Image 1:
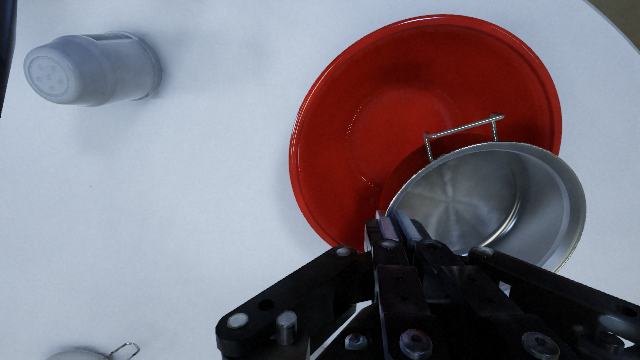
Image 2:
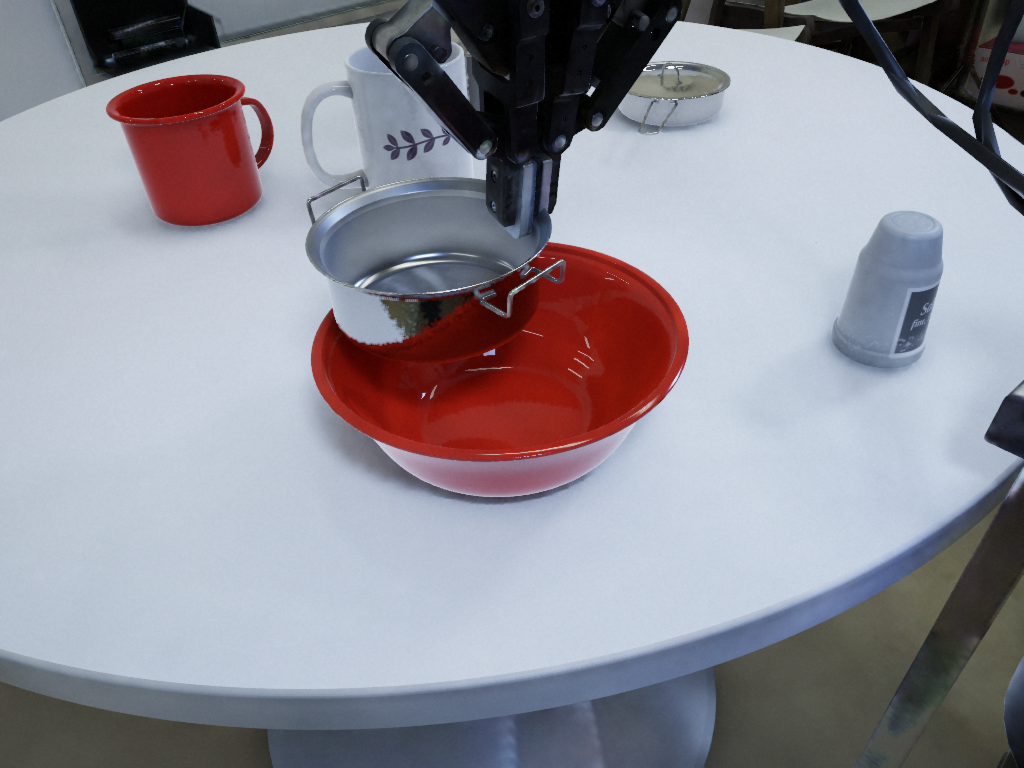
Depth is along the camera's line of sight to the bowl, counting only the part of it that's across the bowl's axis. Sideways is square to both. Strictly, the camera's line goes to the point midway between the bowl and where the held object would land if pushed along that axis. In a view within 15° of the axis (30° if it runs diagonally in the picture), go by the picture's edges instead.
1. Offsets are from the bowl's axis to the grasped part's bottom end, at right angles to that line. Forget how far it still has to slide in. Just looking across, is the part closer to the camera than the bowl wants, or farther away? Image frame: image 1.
farther away
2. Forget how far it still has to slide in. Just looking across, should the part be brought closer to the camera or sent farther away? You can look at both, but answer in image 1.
closer
